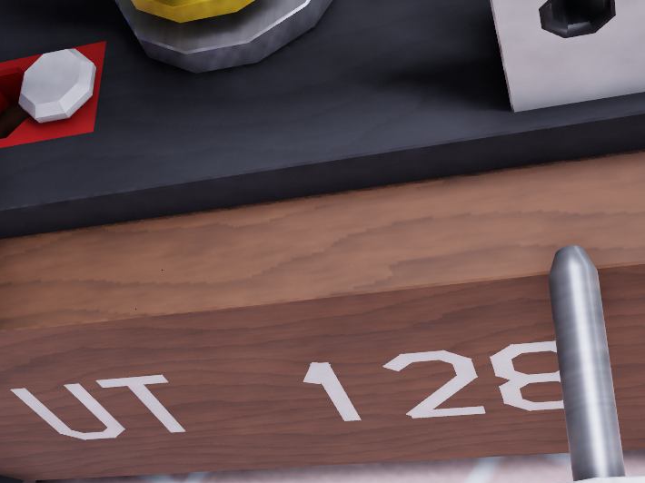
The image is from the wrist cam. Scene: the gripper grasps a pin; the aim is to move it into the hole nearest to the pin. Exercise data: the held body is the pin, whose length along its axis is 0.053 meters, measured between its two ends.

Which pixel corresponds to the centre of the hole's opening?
(576, 11)
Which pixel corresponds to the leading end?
(568, 249)
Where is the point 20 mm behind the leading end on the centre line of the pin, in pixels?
(592, 431)
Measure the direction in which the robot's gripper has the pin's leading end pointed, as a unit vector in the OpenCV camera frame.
[-0.03, -0.97, 0.25]
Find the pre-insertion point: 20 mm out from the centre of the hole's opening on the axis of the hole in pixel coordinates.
(583, 159)
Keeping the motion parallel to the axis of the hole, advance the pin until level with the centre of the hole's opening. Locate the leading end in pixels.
(560, 31)
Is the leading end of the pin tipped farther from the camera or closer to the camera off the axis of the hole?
Closer
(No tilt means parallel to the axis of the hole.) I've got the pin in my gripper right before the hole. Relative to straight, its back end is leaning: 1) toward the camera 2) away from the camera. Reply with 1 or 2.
2
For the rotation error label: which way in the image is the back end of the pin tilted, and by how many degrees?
Right, 5°
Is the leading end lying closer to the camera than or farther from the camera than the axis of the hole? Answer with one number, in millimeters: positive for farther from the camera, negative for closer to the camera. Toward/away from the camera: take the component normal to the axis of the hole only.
3
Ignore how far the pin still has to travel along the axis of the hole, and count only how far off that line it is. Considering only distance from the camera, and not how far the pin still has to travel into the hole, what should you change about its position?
Move it closer to the camera
